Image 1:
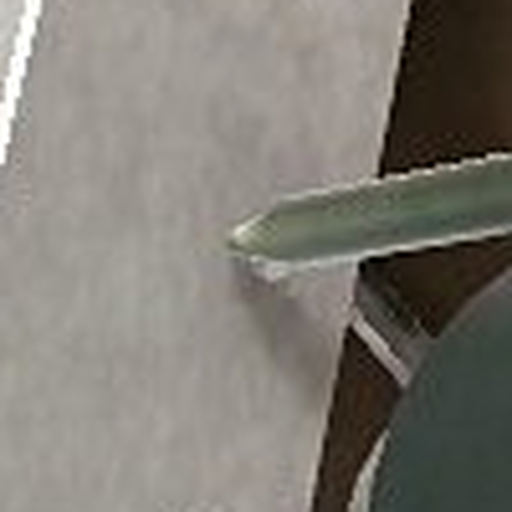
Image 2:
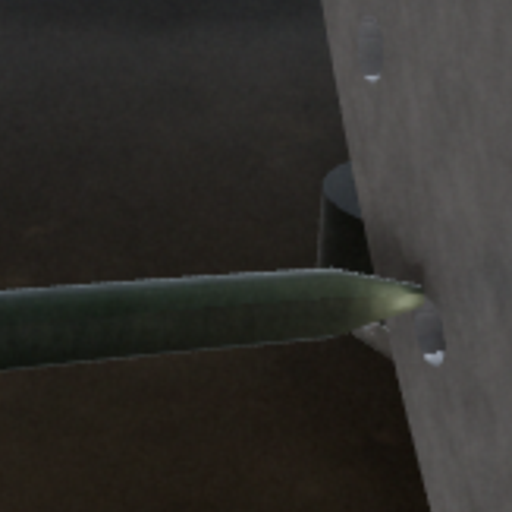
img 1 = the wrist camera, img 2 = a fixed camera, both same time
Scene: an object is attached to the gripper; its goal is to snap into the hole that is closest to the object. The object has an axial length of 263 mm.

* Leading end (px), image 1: (236, 243)
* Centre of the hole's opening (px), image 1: (269, 242)
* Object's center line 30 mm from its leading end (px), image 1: (449, 204)
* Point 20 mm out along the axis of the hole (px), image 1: (435, 210)
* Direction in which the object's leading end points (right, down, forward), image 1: [-0.65, 0.09, 0.76]
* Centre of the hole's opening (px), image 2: (429, 331)
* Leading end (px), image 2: (419, 296)
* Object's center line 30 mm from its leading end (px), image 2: (98, 322)
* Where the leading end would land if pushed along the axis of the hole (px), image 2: (446, 291)
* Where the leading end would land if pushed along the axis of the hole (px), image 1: (214, 247)

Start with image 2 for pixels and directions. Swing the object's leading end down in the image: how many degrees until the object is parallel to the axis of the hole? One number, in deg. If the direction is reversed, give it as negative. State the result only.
-6

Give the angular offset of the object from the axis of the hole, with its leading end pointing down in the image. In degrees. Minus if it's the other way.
+6

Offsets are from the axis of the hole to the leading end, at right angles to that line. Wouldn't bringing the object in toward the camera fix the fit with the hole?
No

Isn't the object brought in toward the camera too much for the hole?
Yes

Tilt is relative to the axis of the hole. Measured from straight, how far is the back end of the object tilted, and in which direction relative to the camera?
8°, toward the camera

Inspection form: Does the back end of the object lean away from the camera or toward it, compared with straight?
The back end leans 8° toward the camera.
